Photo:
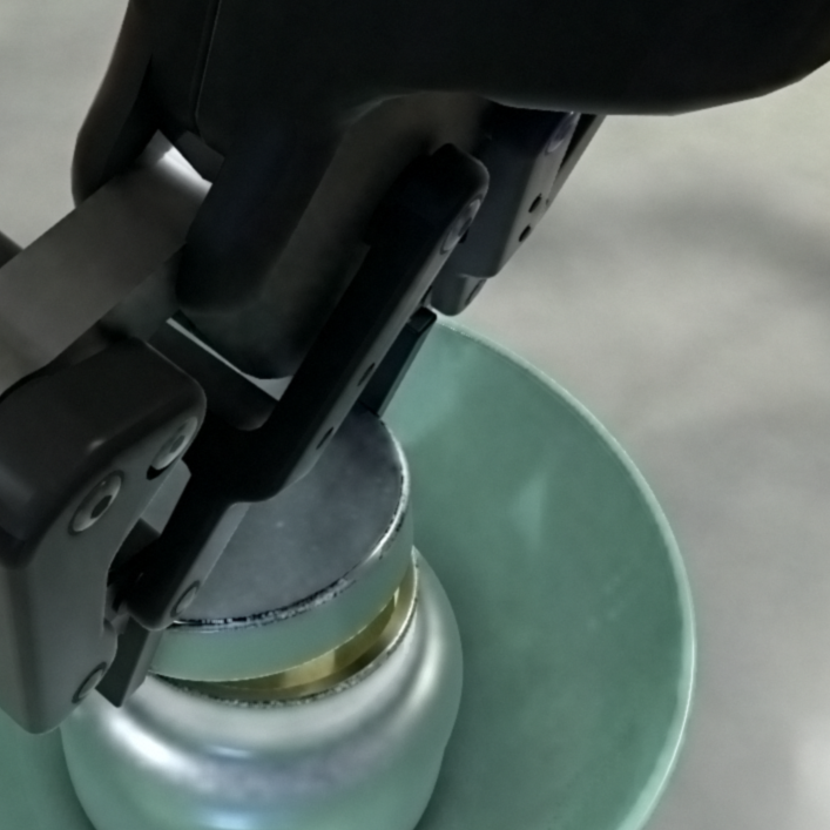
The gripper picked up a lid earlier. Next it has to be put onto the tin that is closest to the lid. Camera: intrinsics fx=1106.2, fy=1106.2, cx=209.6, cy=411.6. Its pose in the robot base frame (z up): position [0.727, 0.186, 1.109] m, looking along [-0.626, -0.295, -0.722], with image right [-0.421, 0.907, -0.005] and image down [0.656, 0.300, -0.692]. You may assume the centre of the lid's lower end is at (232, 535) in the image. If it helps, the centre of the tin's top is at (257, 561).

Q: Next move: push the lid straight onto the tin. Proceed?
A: No. Swing the lid's tail end 8 deg right and 6 deg towards the camera, pivoting on its lower end. Move the lid 4.7 mm right and 1.5 mm towards the camera. Then push it straight on.

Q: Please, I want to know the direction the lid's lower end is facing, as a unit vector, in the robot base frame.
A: [0.05, 0.17, -0.98]

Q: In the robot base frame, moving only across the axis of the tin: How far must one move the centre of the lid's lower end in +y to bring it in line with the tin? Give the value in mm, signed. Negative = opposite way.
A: 4.9

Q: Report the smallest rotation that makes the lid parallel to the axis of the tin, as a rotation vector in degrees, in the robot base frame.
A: [-10, 3, 0]

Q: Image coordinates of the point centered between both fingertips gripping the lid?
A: (210, 538)

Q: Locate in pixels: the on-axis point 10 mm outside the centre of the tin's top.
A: (259, 527)

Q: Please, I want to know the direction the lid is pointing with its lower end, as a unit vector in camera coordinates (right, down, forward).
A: [0.14, 0.76, 0.63]

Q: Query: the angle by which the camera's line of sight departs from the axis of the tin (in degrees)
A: 36 deg

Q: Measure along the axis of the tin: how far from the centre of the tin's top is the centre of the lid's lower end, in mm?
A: 5.5 mm

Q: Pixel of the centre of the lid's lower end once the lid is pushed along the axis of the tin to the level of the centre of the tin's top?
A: (232, 554)
